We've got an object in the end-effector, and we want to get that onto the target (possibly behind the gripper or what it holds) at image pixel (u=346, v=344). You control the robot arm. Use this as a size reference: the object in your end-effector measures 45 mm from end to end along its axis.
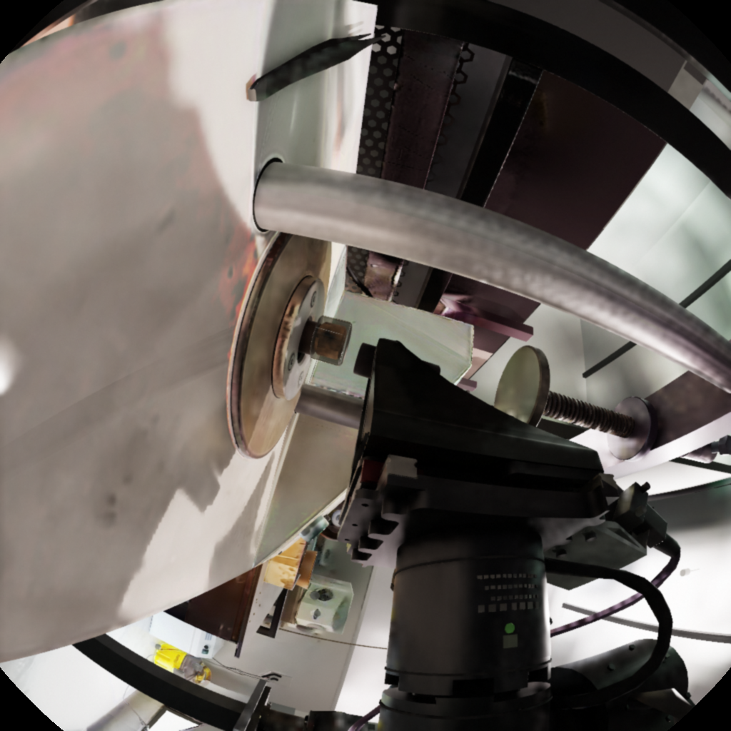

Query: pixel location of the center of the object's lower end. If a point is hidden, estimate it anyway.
[357, 358]
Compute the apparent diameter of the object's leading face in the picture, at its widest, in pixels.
32 px
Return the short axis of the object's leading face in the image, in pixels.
2 px
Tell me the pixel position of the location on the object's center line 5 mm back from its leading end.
[366, 360]
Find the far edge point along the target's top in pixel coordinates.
[348, 345]
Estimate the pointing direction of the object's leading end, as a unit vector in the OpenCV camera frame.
[-0.96, -0.29, 0.04]
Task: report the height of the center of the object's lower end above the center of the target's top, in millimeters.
7.3 mm
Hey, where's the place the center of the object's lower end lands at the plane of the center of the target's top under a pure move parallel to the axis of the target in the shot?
[344, 354]
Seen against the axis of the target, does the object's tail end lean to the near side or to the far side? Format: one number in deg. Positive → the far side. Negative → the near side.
-1
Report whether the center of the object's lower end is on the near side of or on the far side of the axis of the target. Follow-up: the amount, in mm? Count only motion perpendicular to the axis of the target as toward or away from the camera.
Can't tell exactly from this view: probably between 12.0 mm to the near side and 14.0 mm to the far side. A closer look or another angle would help.
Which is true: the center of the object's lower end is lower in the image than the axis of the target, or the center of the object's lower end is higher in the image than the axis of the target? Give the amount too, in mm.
lower, 5.5 mm
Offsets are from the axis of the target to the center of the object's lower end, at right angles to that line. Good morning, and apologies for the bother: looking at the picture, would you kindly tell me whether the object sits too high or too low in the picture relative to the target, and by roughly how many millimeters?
Too low, by 5.5 mm
